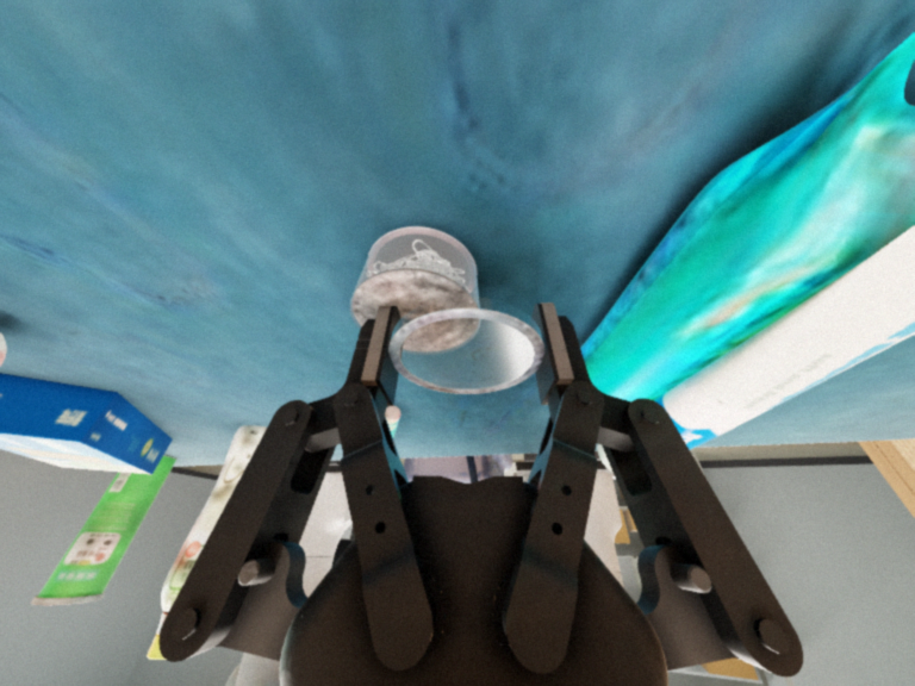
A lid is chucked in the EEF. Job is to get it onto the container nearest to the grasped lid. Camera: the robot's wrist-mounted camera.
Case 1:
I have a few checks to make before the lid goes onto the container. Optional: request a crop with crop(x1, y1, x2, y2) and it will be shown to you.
crop(240, 30, 710, 500)
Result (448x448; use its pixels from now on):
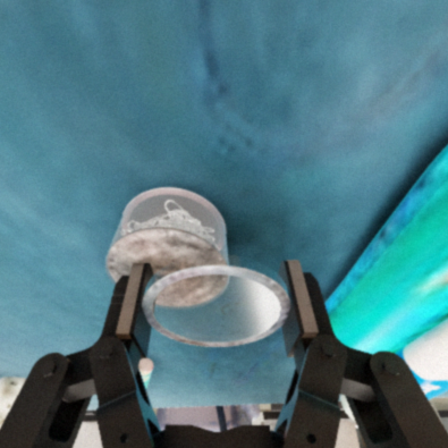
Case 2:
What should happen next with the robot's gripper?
Shift the lid 22.2 mm left and 5.6 mm away from the camera. Then guide it straight on.
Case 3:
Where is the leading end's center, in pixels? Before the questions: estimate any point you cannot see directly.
(215, 303)
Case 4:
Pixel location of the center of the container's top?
(168, 274)
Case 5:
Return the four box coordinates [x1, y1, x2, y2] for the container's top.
[105, 227, 230, 307]
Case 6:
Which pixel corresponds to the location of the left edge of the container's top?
(106, 269)
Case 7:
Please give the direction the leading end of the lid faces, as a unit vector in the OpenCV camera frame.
[0.02, -0.82, 0.58]
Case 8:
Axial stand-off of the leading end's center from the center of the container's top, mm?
18.3 mm
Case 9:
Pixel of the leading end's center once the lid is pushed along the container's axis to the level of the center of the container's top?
(216, 271)
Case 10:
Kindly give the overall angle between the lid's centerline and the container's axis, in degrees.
1
